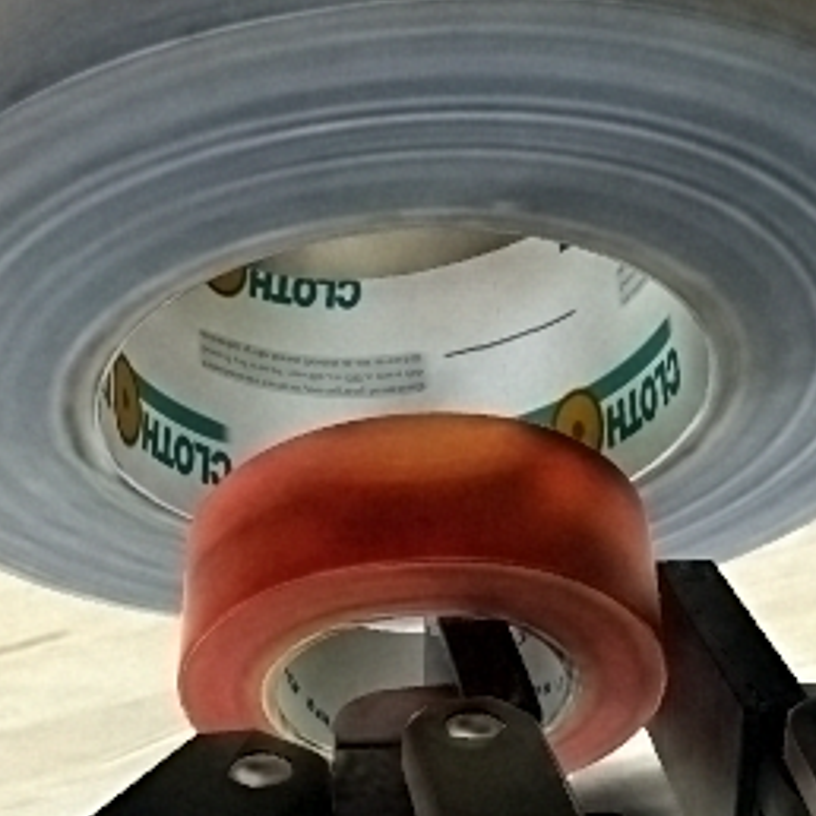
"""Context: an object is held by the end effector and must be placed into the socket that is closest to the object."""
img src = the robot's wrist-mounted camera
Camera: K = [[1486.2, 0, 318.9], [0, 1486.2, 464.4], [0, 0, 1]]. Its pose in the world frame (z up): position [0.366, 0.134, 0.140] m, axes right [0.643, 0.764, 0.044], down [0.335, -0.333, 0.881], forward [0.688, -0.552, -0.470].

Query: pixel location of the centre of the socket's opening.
[403, 417]

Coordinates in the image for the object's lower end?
[416, 557]

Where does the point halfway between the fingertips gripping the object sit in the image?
[573, 642]

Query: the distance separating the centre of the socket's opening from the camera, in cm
18.3 cm

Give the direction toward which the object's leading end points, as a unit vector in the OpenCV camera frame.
[-0.01, -0.78, 0.62]

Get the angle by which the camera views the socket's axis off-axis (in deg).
60°

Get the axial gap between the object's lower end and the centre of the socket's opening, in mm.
18 mm

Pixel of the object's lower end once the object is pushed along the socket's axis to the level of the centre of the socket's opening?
[405, 420]

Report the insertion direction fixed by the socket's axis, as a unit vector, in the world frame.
[0.00, 0.00, -1.00]

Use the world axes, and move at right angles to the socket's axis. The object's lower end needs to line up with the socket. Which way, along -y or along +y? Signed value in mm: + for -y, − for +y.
0

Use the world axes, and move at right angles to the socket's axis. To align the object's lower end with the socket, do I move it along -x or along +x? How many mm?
-x, 1 mm

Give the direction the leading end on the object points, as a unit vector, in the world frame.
[0.16, -0.09, -0.98]

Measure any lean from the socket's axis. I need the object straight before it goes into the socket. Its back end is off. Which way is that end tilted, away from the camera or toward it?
Toward the camera.
